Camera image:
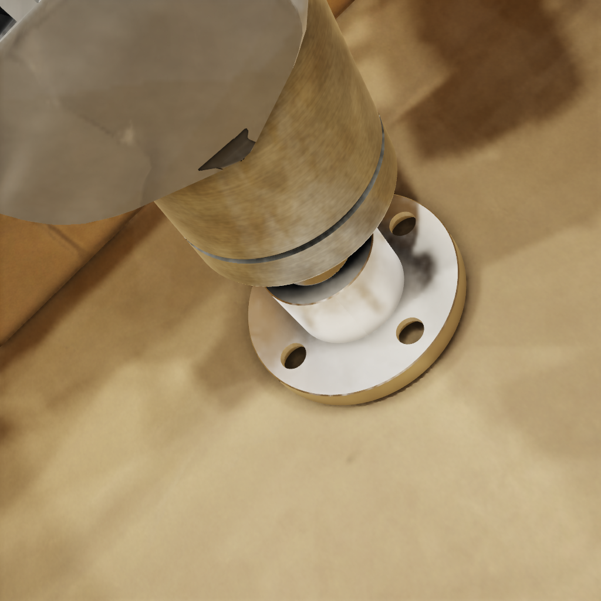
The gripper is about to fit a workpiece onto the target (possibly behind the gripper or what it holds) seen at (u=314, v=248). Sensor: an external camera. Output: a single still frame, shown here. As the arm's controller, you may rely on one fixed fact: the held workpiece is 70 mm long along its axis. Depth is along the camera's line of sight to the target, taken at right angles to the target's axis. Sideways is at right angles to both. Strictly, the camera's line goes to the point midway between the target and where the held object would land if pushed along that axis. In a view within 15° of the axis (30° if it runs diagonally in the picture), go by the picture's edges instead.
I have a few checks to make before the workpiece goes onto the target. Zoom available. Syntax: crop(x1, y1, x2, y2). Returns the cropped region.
crop(170, 100, 460, 390)
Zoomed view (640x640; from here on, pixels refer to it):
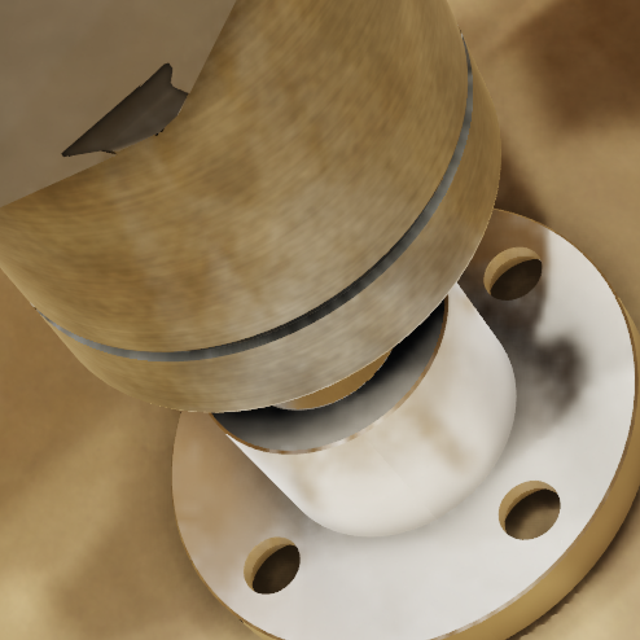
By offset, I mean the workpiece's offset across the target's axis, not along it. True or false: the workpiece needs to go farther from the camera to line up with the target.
False
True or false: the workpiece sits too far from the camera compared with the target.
True
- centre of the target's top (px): (317, 328)
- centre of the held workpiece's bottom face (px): (266, 201)
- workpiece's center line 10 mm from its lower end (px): (230, 145)
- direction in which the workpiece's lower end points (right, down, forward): [0.35, 0.48, 0.80]
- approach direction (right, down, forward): [0.42, 0.45, 0.79]
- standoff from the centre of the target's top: 3.9 mm
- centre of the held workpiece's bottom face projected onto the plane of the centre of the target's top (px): (282, 221)
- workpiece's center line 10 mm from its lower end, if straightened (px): (223, 148)
